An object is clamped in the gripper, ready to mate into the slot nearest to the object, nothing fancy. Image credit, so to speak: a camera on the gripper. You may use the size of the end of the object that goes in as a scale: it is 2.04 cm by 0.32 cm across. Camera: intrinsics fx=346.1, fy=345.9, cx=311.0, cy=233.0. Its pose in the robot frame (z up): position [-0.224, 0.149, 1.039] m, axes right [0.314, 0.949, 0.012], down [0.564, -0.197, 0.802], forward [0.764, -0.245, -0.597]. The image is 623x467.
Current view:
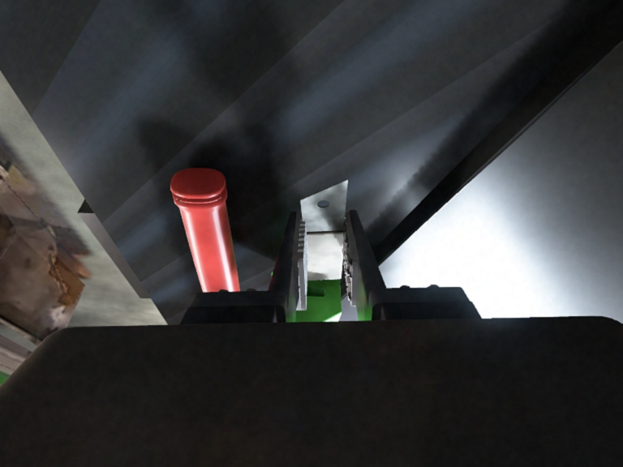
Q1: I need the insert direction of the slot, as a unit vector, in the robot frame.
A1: [0.91, -0.40, 0.00]
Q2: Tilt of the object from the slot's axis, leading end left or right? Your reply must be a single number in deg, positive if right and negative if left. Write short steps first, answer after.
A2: Leading end at [323, 278]
50 mm back along its center line: [325, 231]
If it were straight, that would be at [336, 225]
The difference has a component of 9.7 px left
At about 2.2 px/mm, that's 9.7 / 2.2 = 4.4 mm
Its rear end leans asin(4.4 / 50) = 5° that way, so its leading end points right
Answer: 5
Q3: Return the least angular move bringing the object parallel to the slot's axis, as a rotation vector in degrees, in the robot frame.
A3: [-2, -4, -6]
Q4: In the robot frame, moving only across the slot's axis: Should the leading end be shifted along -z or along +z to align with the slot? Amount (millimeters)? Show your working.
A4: Move right ≈ -8.2 mm, along [0.40, 0.90, 0.21]
Move farther from the camera ≈ -6.0 mm, along [0.08, 0.19, -0.98]
z: -8.2 × 0.21 + -6.0 × -0.98 = 4.2 mm
Answer: +z, 4.2 mm
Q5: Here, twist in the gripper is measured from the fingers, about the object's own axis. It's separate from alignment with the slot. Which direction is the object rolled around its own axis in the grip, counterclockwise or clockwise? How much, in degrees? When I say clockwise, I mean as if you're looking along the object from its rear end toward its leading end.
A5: counterclockwise, 1 degree
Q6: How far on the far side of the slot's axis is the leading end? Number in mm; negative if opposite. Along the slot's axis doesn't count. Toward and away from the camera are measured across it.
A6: 6.0
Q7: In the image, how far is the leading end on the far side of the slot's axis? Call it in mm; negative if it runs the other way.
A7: 6.0
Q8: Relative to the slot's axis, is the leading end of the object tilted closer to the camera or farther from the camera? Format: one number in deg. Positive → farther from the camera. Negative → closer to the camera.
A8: 6
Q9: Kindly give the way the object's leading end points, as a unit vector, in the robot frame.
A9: [0.95, -0.30, -0.08]
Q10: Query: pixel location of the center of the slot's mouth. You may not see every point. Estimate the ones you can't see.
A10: [305, 291]
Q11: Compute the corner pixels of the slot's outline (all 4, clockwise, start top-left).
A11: [286, 286], [325, 287], [325, 296], [286, 295]
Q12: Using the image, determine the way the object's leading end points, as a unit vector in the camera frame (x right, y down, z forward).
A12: [0.01, 0.53, 0.85]
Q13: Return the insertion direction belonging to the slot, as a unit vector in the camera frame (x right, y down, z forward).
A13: [-0.10, 0.60, 0.80]
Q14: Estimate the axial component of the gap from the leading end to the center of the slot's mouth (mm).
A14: 8.4 mm
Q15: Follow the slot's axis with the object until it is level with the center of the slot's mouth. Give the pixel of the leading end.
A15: [321, 285]
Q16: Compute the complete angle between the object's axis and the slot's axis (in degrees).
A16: 8 degrees
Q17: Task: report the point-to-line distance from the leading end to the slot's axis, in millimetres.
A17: 10.2 mm
